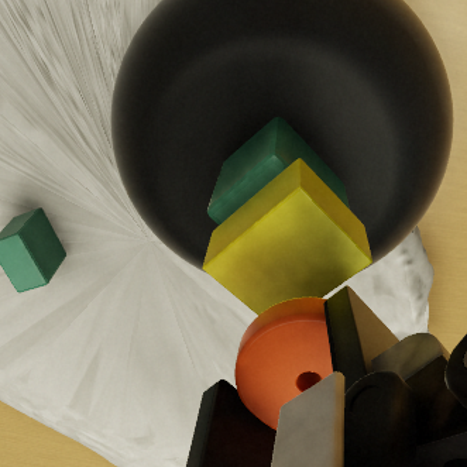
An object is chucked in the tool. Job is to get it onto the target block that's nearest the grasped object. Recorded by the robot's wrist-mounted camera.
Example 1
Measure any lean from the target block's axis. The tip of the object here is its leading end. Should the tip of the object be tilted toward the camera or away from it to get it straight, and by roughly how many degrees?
Toward the camera, 10°

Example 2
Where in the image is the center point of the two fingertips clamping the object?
(300, 364)

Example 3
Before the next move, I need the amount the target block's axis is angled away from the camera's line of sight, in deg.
33 degrees

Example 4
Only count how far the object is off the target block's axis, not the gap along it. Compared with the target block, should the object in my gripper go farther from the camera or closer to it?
It should go closer to the camera.

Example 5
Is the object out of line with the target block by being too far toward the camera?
No

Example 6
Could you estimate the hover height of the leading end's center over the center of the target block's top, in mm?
17.4 mm

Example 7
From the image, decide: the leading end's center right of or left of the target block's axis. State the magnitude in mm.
right, 5.7 mm

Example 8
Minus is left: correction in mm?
-5.7 mm

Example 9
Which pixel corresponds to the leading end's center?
(308, 357)

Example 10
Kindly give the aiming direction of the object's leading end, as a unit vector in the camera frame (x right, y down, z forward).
[0.03, -0.44, 0.90]

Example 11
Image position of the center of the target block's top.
(286, 265)

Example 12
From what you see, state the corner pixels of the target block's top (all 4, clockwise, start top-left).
(200, 268), (300, 185), (374, 262), (275, 332)

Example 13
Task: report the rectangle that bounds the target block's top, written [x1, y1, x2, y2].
[200, 185, 374, 332]

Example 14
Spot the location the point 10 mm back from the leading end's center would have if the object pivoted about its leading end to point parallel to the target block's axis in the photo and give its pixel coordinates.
(309, 386)

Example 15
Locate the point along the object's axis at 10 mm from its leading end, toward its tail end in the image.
(309, 380)
